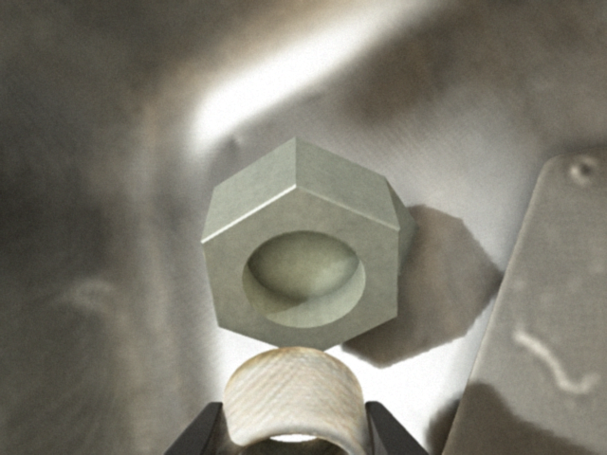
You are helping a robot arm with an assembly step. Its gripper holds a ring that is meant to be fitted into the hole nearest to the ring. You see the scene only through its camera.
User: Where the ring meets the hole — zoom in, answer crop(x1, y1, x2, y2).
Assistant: crop(90, 125, 420, 455)
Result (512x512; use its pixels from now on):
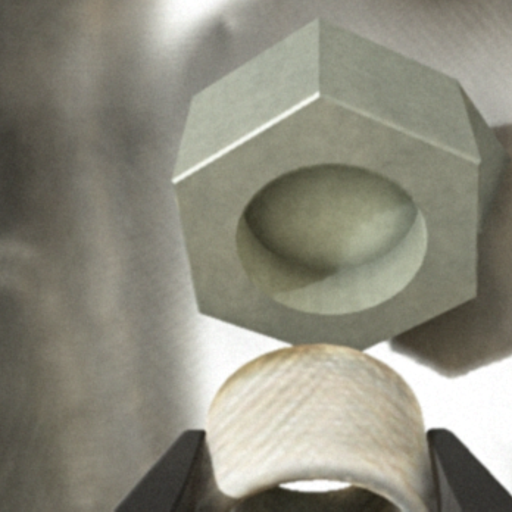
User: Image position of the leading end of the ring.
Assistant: (315, 427)
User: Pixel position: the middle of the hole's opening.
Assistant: (331, 243)
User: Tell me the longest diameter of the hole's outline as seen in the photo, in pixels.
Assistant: 191 px
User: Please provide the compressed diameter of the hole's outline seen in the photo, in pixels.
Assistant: 150 px
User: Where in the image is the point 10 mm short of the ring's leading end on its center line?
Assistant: (315, 486)
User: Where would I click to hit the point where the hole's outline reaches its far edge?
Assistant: (331, 314)
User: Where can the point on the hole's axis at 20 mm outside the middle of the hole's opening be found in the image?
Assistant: (333, 327)
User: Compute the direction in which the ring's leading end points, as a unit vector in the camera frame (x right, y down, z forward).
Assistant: [-0.02, -0.46, 0.89]
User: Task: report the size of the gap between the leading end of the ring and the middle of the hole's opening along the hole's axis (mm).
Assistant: 35.8 mm
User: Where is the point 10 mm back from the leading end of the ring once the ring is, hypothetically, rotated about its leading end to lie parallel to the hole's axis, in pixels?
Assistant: (315, 491)
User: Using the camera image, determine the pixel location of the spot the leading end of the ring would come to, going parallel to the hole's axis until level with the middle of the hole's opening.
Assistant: (315, 258)
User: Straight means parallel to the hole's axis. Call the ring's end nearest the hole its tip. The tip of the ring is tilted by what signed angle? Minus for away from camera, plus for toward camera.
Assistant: -5°
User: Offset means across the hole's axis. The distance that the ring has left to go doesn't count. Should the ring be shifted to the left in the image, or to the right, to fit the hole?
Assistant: It should be shifted to the right.
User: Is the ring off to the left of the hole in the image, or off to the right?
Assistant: It's off to the left.
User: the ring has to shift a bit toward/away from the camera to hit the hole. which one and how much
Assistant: toward, 3.2 mm
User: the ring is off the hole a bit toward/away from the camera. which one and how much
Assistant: away, 3.2 mm
